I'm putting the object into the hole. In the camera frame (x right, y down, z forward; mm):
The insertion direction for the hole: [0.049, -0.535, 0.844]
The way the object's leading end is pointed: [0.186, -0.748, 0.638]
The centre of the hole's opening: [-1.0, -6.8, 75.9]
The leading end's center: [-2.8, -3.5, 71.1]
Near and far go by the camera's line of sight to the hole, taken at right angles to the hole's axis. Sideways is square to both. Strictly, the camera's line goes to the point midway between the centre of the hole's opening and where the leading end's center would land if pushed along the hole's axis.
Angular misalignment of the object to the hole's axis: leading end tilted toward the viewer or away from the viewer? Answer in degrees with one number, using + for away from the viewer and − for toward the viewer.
-18

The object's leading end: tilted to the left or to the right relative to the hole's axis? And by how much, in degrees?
6 degrees right

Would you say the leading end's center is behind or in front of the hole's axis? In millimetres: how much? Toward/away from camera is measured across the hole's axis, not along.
0 mm

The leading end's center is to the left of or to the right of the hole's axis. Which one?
left
